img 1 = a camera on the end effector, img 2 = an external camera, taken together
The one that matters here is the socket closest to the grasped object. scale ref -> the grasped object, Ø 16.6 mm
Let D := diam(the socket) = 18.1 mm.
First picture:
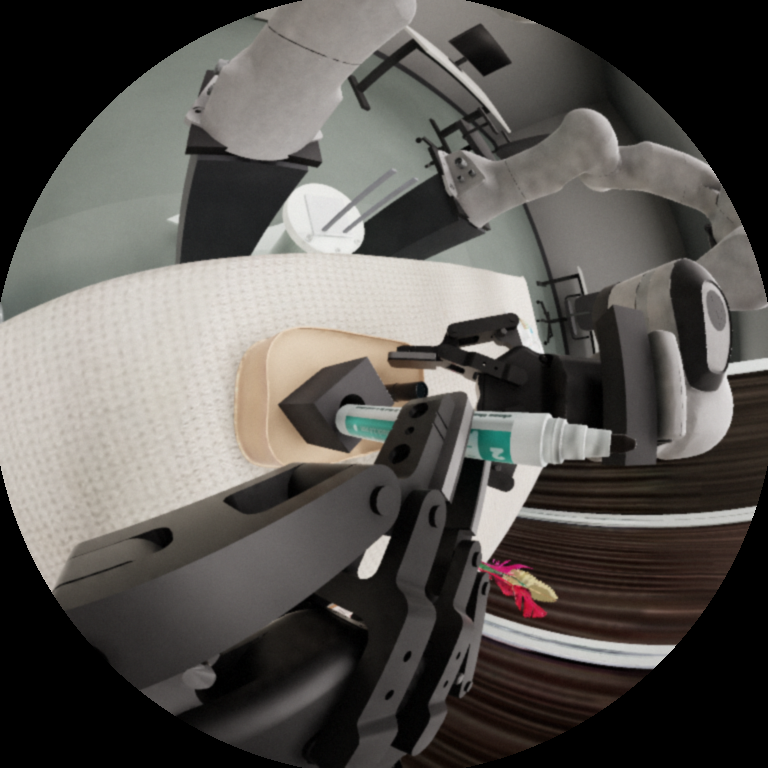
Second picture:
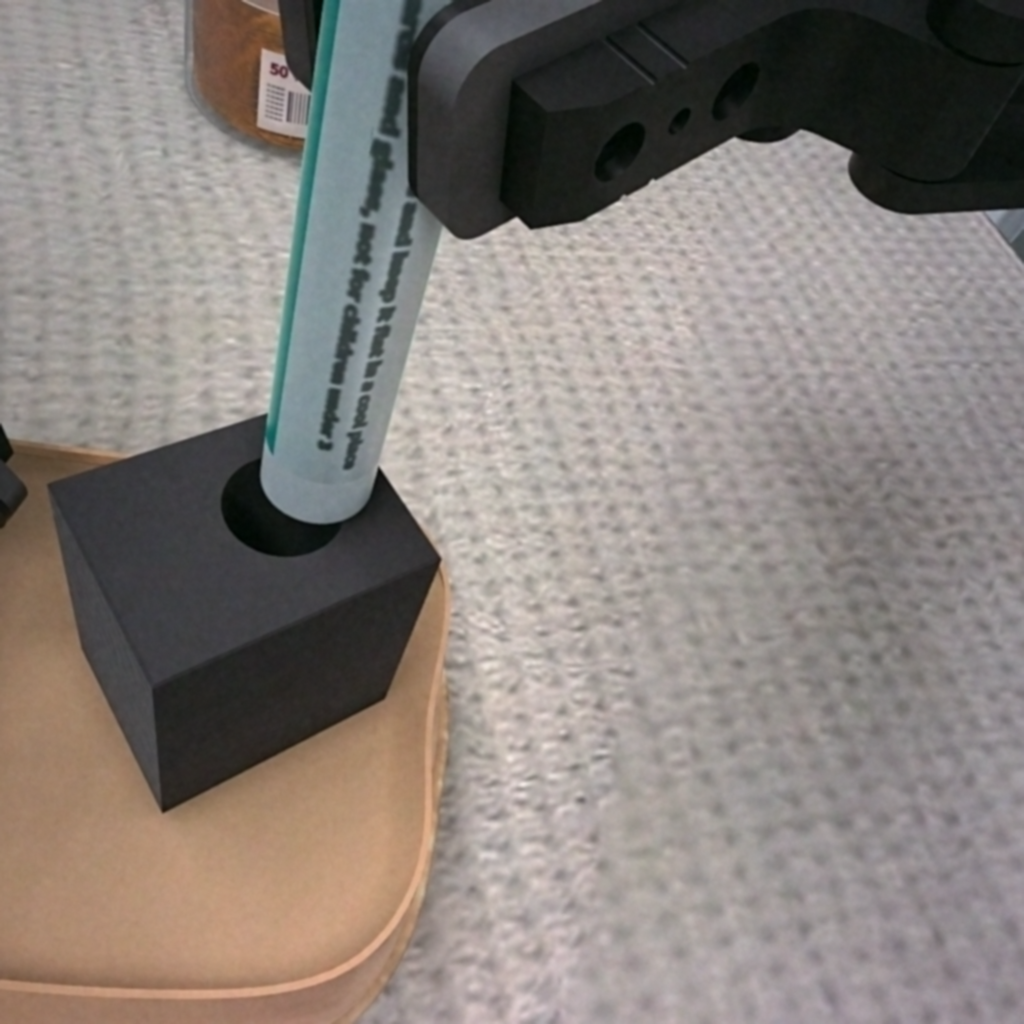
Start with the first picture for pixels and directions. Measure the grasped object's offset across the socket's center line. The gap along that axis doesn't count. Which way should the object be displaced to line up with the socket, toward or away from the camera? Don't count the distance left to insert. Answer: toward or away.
away

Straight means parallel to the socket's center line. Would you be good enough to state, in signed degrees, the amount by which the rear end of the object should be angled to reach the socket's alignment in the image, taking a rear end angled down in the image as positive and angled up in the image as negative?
-3°

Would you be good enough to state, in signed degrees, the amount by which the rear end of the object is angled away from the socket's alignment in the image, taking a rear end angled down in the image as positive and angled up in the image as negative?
+3°

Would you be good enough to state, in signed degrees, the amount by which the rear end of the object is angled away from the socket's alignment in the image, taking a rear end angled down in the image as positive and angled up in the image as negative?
+3°

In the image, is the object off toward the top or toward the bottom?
Bottom
